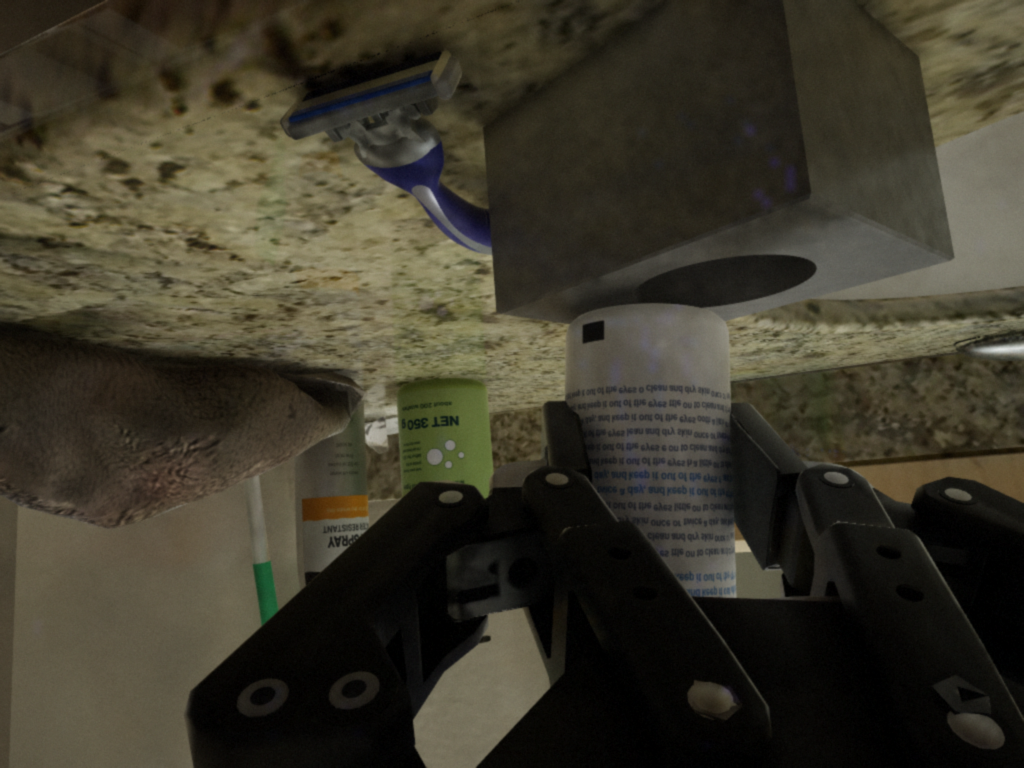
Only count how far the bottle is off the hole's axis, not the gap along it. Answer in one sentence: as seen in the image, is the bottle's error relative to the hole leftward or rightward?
Its error is leftward.
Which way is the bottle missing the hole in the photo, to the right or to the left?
It's missing it to the left.
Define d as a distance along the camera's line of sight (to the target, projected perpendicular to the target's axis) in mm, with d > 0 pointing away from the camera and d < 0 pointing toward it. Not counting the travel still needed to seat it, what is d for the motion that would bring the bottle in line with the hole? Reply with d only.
-10.2
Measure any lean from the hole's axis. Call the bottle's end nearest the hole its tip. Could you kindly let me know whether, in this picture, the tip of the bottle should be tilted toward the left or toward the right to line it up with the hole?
The tip should be tilted toward the left.
